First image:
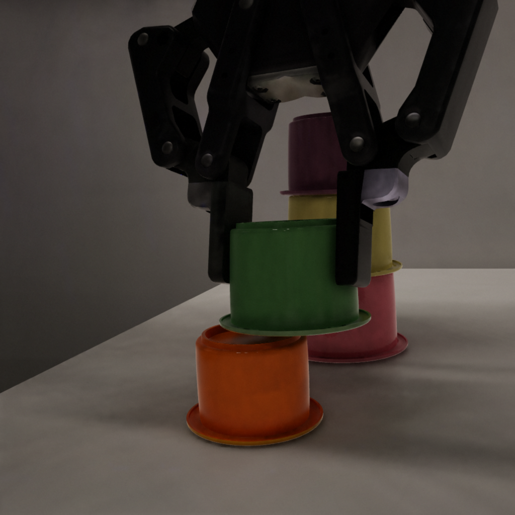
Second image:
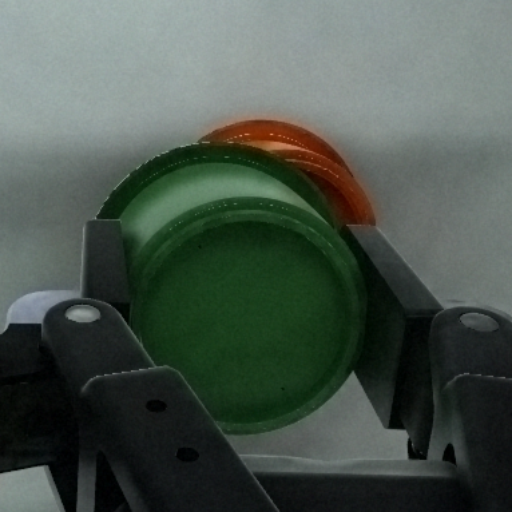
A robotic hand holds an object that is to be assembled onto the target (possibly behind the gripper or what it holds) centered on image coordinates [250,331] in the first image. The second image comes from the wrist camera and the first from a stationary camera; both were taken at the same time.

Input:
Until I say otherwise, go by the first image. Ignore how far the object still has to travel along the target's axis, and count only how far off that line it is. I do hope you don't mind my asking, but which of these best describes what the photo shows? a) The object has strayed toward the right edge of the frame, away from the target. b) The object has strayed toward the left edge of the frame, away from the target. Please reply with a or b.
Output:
a

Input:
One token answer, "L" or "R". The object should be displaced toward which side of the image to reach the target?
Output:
L

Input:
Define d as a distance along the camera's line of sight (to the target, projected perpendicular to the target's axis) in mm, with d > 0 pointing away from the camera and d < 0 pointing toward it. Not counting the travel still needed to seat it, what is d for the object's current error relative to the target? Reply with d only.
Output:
-2

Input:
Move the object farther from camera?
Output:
Yes

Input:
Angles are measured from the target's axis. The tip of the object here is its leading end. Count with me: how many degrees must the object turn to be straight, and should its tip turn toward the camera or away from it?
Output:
3.1 degrees, away from the camera.
